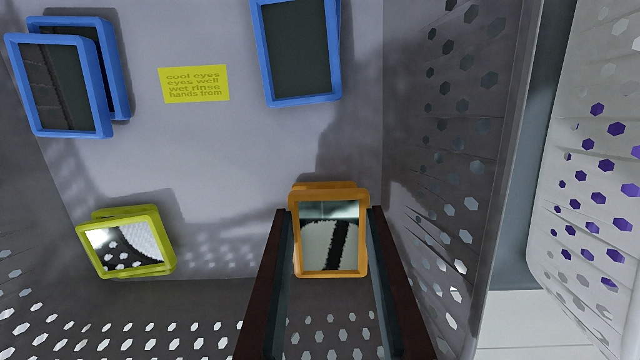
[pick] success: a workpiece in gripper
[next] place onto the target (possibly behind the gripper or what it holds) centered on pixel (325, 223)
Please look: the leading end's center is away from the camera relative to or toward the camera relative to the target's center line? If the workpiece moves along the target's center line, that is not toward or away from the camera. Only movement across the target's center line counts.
toward
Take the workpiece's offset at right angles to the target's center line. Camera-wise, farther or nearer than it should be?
Nearer
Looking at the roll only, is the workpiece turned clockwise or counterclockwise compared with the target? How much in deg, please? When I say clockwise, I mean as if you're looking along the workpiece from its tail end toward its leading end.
0°
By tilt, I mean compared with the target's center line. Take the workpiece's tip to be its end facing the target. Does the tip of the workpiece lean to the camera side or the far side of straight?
It leans to the camera side, by 4°.
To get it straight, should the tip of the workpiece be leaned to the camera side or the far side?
Lean it 4° to the far side.
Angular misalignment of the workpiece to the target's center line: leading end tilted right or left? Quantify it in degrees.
right, 1°
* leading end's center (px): (329, 231)
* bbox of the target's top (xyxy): [290, 183, 357, 258]
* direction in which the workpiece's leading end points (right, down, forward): [0.03, -0.34, 0.94]
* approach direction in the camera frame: [0.01, -0.28, 0.96]
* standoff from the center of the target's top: 20.8 mm
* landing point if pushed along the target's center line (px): (328, 215)
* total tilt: 4°
